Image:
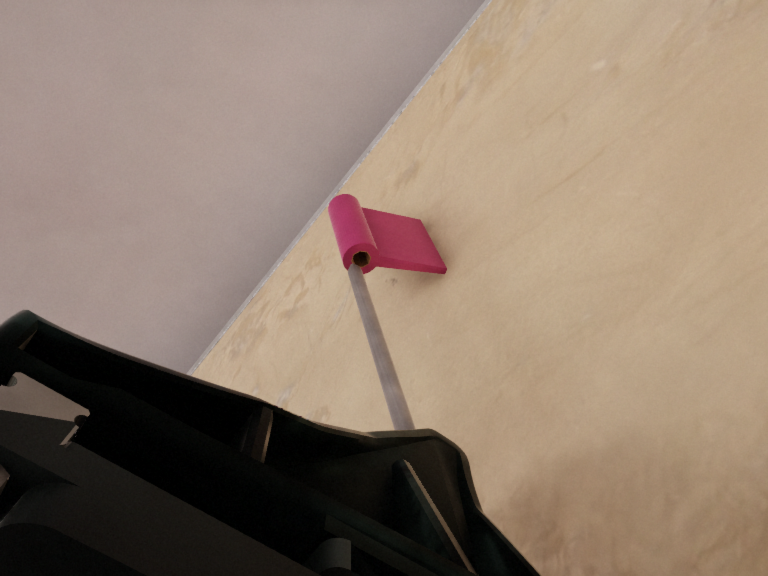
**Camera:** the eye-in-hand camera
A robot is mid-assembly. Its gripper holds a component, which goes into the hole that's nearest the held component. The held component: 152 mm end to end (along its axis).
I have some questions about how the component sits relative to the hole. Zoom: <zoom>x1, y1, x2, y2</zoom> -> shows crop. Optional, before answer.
<zoom>300, 220, 400, 320</zoom>
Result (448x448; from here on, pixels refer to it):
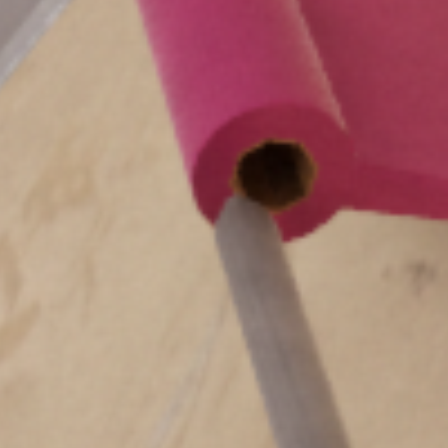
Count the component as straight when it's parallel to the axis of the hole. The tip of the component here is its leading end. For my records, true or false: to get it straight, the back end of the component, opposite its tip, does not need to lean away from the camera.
False
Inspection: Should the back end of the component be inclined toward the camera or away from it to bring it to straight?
The back end should be inclined 4° away from the camera.
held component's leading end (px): (235, 200)
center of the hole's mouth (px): (274, 175)
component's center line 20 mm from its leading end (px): (267, 299)
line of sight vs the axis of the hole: 33°
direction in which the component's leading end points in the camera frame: [-0.19, -0.51, 0.84]
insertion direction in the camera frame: [-0.21, -0.56, 0.80]
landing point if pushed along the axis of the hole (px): (230, 184)
